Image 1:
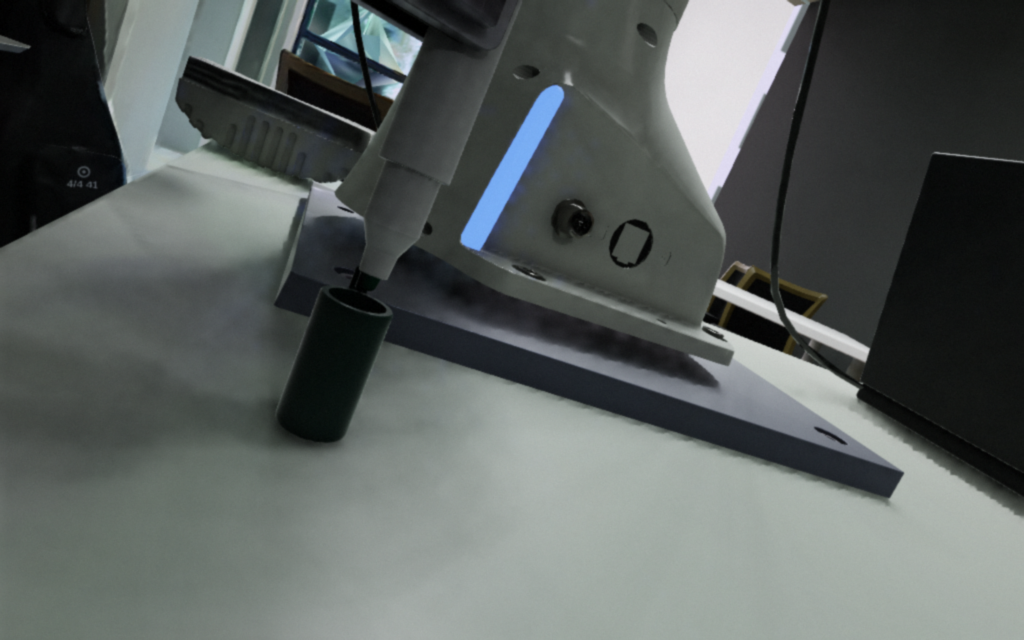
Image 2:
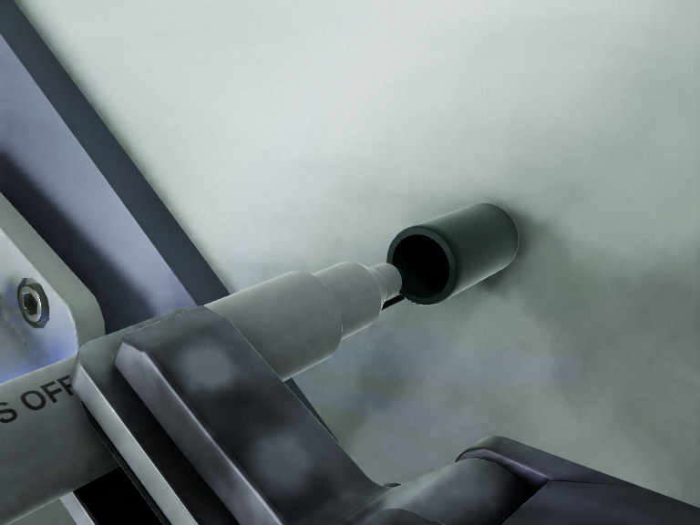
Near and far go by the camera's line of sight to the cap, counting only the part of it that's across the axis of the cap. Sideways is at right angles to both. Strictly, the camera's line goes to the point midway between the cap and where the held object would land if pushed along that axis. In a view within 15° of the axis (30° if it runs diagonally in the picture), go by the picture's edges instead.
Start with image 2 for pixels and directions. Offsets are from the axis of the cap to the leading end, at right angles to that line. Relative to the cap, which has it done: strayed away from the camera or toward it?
away

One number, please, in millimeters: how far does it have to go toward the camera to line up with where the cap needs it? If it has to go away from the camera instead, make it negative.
+4.1 mm

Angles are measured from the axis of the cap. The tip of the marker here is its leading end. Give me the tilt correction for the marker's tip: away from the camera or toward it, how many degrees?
Away from the camera, 4°

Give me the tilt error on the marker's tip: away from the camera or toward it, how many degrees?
Toward the camera, 4°

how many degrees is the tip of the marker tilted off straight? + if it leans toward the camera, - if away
+4°
